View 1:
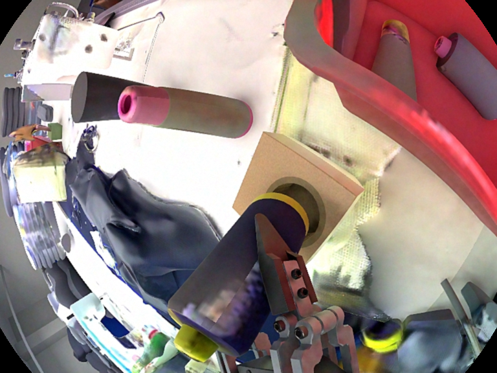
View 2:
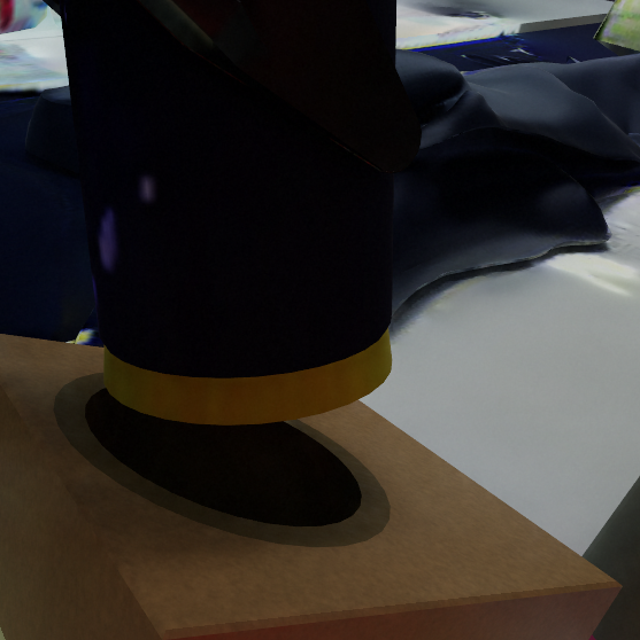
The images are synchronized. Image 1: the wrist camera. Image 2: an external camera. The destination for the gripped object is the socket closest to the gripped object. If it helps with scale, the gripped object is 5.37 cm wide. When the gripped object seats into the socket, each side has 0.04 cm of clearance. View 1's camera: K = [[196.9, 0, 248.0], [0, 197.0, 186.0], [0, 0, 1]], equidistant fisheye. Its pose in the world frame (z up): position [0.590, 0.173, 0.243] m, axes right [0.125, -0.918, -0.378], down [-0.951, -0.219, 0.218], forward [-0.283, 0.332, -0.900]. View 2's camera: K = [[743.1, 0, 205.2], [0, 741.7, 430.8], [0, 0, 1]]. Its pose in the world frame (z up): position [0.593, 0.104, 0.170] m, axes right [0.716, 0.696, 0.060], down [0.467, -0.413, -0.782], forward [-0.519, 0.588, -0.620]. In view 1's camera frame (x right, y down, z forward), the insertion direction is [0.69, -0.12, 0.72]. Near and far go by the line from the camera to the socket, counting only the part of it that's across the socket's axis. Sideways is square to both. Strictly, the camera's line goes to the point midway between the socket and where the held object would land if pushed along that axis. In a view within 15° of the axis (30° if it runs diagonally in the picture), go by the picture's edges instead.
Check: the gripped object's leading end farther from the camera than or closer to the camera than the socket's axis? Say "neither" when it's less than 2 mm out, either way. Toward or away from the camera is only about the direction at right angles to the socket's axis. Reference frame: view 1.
farther
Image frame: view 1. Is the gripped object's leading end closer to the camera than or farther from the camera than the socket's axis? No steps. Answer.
farther
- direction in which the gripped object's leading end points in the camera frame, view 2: [0.07, 0.89, 0.45]
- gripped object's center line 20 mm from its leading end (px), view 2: (240, 257)
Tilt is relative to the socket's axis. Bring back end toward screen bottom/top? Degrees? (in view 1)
Toward screen top, 22°
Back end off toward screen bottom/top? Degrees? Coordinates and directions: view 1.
Toward screen bottom, 22°
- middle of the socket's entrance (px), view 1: (291, 213)
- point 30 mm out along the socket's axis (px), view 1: (271, 222)
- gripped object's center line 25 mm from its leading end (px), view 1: (266, 239)
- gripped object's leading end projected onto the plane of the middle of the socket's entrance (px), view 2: (220, 432)
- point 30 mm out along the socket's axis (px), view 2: (280, 296)
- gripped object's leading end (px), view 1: (277, 220)
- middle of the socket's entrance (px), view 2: (225, 445)
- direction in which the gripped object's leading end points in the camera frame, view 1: [0.44, -0.42, 0.79]
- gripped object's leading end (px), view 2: (245, 362)
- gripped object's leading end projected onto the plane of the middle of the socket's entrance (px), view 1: (287, 216)
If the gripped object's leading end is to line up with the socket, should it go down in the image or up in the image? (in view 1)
up
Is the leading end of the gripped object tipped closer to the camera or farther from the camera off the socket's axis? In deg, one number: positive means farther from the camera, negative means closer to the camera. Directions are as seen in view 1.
+5
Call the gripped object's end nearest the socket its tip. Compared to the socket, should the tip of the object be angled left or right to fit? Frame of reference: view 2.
Left.
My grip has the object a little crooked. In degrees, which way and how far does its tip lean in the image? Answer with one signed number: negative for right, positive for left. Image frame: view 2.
-21°
